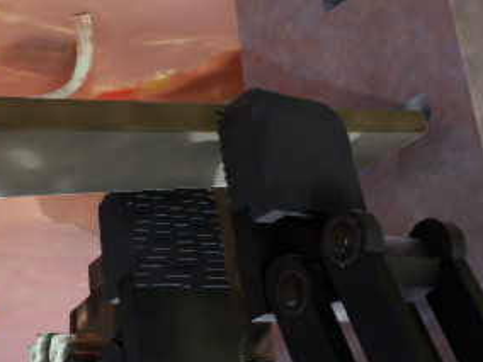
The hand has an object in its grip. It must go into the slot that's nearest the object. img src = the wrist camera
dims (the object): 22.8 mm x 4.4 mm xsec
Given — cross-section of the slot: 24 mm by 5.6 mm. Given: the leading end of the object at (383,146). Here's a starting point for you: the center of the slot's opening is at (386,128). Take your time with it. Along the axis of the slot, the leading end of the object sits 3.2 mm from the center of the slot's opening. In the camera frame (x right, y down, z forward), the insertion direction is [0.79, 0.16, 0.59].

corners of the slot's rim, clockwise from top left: (344,139), (426,89), (432,117), (348,165)
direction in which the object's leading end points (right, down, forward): [0.70, 0.02, 0.71]
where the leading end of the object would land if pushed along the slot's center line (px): (395,148)

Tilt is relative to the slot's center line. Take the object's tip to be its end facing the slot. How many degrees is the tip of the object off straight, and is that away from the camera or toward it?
10°, away from the camera

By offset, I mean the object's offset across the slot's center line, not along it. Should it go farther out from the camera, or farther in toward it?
Farther out from the camera, 3.8 mm.

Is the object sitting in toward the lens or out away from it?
in

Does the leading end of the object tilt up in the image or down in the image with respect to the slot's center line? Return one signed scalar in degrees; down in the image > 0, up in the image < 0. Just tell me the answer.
-7

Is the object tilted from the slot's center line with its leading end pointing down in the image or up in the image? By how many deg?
up, 7°

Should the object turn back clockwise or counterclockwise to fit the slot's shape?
clockwise
